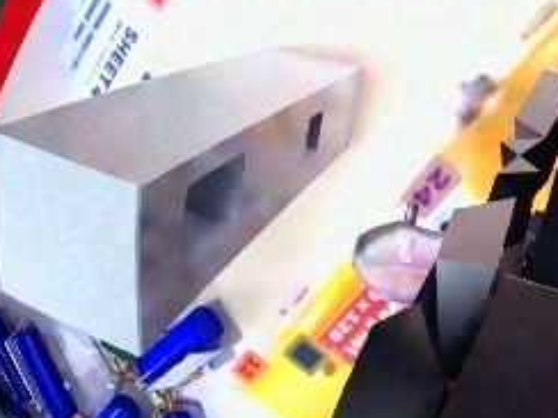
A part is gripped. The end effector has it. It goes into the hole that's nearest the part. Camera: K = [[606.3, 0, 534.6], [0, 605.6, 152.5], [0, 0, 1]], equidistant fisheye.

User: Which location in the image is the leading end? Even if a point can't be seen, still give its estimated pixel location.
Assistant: (354,250)
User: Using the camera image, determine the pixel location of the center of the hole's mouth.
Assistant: (214,208)
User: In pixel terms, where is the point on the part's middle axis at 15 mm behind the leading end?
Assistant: (422,264)
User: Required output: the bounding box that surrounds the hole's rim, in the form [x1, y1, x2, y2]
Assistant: [180, 148, 247, 277]
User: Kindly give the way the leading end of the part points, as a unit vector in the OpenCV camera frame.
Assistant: [-0.95, -0.21, -0.21]
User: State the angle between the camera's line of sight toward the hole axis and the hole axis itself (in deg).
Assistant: 67 degrees
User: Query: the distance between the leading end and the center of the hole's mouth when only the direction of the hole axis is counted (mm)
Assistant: 36.2 mm
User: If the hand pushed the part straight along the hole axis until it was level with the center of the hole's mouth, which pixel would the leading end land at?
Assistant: (204,205)
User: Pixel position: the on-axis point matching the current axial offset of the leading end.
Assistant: (358,251)
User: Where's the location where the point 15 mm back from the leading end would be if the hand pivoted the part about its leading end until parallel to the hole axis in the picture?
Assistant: (422,268)
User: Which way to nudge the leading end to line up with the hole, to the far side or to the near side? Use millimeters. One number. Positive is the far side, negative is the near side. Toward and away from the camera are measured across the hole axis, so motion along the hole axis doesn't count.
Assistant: 6.3
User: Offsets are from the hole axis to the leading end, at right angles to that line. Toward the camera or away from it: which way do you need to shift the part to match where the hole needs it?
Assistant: Away
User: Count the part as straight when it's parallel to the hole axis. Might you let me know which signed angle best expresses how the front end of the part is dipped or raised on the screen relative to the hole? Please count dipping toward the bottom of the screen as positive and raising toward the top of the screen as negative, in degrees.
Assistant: +4°
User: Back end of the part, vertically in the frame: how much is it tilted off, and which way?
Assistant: 4°, up
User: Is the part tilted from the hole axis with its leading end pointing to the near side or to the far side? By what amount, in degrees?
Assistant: Near side, 7 degrees
